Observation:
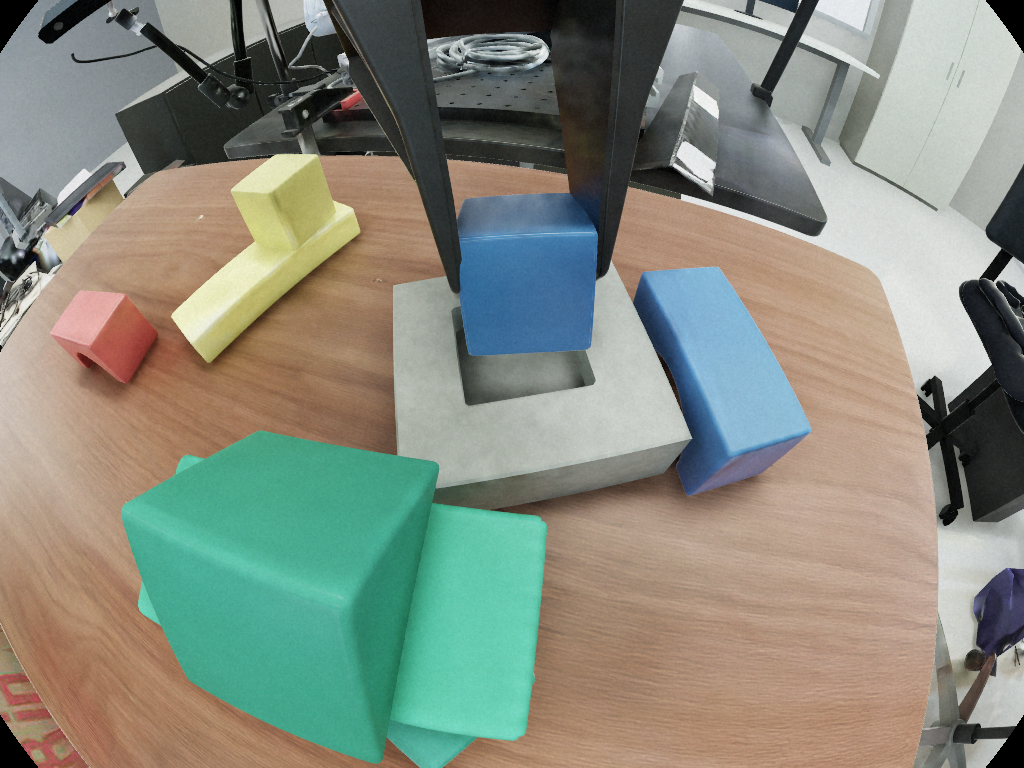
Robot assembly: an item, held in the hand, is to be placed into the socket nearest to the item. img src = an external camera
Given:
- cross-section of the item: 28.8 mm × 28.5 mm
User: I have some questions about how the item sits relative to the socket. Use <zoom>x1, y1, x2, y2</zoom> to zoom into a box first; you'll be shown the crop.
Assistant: <zoom>310, 160, 660, 510</zoom>
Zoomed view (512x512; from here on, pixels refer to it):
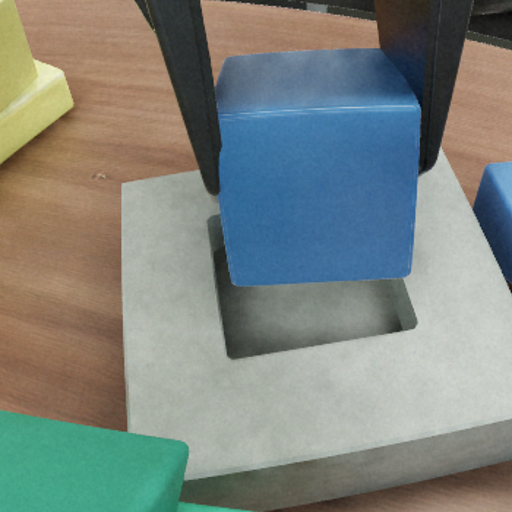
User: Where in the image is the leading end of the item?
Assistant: (317, 234)
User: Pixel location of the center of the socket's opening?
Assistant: (305, 267)
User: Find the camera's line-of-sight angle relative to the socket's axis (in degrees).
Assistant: 38
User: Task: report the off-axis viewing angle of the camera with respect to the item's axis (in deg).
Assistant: 56
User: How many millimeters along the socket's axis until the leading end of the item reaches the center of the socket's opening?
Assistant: 5.5 mm
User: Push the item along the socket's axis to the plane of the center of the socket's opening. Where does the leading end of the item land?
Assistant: (317, 254)
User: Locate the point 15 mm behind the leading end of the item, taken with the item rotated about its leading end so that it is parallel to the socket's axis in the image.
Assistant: (319, 172)
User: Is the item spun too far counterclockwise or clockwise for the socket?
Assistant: Clockwise
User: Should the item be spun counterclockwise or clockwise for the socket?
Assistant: Counterclockwise
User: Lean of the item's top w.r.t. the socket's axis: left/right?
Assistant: left
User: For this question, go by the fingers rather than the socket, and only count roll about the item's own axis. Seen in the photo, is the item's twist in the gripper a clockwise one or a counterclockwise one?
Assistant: It's a clockwise twist.
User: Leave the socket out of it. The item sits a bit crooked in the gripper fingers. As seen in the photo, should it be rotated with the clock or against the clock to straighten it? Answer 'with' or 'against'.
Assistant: against
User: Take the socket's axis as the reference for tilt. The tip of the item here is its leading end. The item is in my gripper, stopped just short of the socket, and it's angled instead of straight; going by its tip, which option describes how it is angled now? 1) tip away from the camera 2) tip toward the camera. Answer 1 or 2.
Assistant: 2
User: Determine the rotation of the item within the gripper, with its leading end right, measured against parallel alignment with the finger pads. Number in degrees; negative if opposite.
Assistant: 0
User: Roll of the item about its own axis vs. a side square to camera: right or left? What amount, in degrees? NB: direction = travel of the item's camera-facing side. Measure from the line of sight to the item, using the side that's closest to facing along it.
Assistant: 1° right
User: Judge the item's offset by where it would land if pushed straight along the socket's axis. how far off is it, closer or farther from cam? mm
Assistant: farther, 3.0 mm
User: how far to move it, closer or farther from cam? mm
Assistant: closer, 3.0 mm
